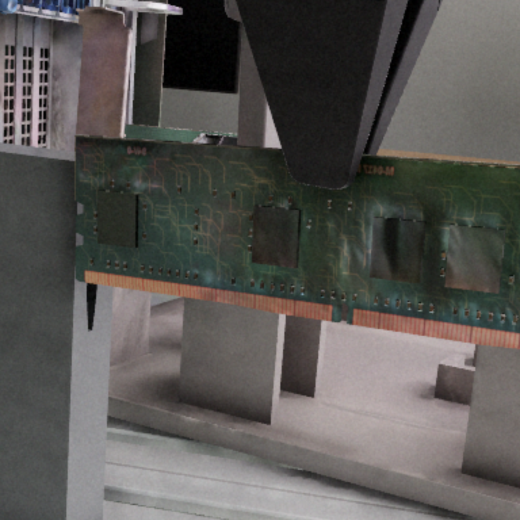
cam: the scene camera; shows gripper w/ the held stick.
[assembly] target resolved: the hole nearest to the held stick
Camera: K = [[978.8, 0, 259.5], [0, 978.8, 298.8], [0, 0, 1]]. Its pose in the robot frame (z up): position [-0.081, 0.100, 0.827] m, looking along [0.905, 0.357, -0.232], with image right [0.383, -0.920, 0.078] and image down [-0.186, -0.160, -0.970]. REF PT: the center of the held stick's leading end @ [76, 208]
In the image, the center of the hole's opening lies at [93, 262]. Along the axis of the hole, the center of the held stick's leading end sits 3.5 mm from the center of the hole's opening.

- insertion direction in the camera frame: [-0.92, -0.16, 0.36]
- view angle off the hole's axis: 59.2°
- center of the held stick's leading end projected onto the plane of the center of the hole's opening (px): [62, 206]
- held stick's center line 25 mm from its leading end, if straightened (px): [183, 224]
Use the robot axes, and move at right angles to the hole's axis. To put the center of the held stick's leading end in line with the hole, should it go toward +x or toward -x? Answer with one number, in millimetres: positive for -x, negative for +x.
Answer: -13
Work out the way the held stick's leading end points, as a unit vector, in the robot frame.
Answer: [0.07, 1.00, -0.04]
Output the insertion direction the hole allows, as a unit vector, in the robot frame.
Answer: [0.00, 1.00, 0.00]
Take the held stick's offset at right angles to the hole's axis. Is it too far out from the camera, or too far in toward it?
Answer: Too far in toward the camera, 16 mm.
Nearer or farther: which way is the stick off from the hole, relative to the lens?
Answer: Nearer
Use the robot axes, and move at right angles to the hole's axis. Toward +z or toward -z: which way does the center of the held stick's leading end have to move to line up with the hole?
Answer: -z
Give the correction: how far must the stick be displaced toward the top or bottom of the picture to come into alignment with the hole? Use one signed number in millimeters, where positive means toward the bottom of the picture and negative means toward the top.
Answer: +11 mm
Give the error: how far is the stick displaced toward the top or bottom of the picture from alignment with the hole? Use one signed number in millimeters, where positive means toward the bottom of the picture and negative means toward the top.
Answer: -11 mm
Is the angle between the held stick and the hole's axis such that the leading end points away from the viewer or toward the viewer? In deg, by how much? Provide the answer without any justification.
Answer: 4.2° away
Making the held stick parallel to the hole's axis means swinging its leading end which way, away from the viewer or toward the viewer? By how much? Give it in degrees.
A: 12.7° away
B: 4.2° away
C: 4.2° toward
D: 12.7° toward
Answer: C
